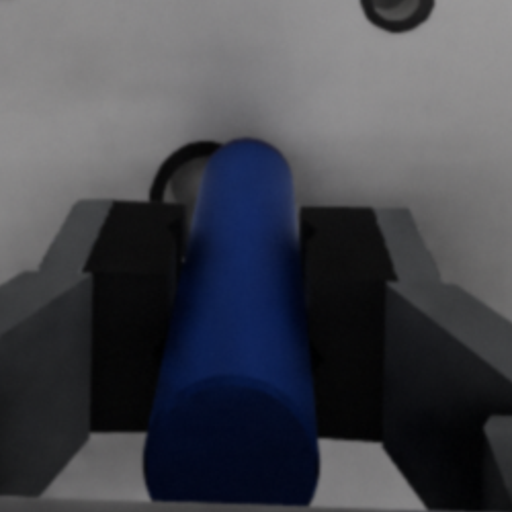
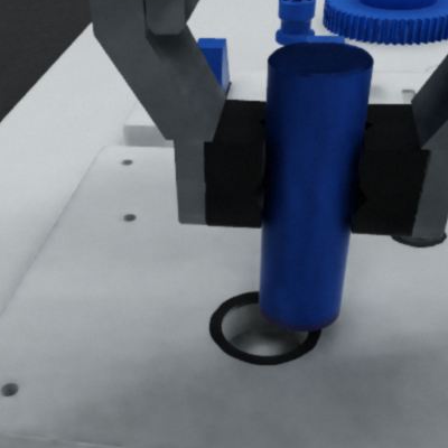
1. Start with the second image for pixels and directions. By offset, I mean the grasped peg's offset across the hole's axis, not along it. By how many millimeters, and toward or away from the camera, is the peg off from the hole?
4.6 mm away from the camera.
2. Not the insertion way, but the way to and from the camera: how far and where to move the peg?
4.6 mm closer to the camera
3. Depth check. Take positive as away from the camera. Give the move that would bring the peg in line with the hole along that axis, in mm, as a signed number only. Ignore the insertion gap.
-4.6
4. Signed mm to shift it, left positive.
6.5 mm
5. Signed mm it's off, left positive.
-6.5 mm
